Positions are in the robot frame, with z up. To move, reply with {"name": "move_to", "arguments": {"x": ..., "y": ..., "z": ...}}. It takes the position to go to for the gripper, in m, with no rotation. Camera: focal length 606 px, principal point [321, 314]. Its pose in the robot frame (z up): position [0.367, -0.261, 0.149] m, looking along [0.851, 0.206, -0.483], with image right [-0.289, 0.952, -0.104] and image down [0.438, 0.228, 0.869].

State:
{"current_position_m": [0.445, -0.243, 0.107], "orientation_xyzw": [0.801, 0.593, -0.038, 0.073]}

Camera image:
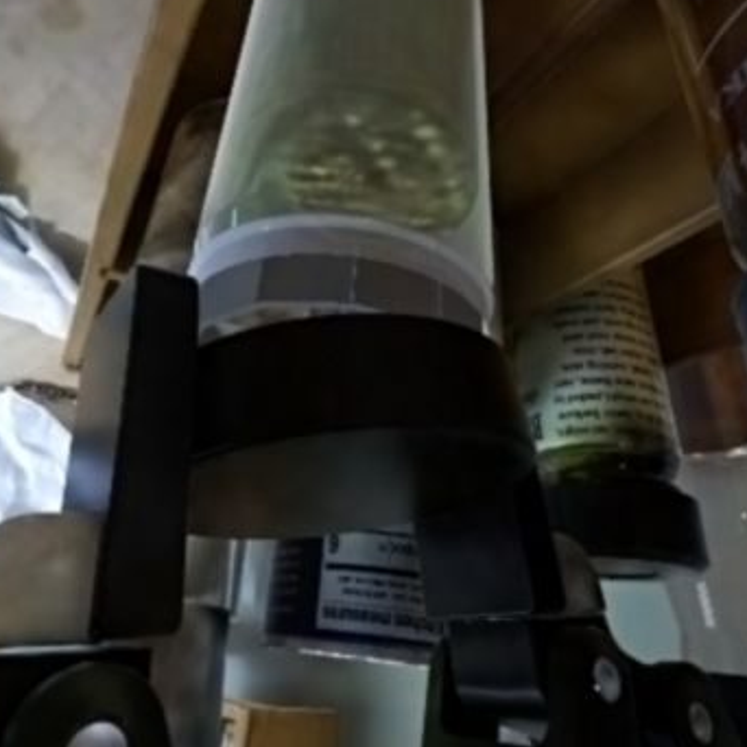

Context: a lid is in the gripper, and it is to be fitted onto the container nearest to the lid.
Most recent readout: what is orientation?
[0.801, 0.593, -0.038, 0.073]
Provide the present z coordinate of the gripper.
0.107
